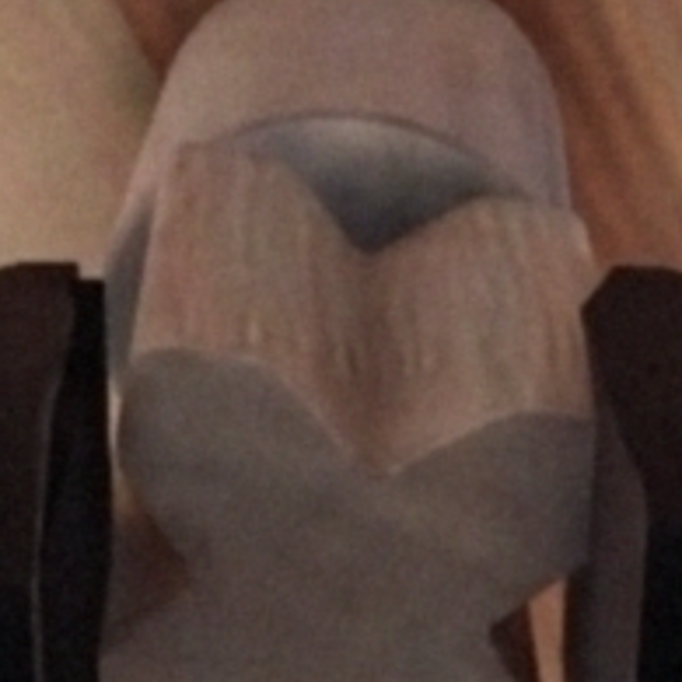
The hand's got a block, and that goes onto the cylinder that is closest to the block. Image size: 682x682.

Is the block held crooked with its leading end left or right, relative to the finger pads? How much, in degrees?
0°
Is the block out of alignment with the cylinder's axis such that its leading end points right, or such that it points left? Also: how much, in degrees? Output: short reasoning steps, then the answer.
Leading end at (338, 368)
20 mm back along its center line: (341, 559)
If it were straight, that would be at (318, 563)
The difference has a component of 22.8 px right
At about 20.13 px/mm, that's 22.8 / 20.13 = 1.1 mm
Its tail end leans asin(1.1 / 20) = 3° that way, so its leading end points left
So: Left, 3°
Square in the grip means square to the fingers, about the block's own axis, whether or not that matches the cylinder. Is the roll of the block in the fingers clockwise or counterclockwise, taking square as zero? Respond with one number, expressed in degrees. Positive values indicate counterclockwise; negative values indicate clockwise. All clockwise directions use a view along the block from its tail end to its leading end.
-10
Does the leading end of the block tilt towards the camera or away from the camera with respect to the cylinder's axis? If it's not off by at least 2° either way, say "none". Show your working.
Leading end at (338, 368)
20 mm back along its center line: (341, 559)
If it were straight, that would be at (318, 563)
The difference has a component of 5.9 px towards the camera
At about 16.71 px/mm, that's 5.9 / 16.71 = 0.4 mm
Its tail end leans asin(0.4 / 20) = 1° that way, so its leading end points away from the camera
So: none
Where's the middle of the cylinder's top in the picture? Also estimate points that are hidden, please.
(338, 338)
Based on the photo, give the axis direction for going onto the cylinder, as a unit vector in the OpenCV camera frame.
[0.03, -0.48, 0.88]
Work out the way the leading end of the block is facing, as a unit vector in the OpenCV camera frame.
[-0.02, -0.47, 0.88]
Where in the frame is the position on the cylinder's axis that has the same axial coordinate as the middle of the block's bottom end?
(335, 366)
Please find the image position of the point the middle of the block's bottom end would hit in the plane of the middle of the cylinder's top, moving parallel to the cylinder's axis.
(341, 340)
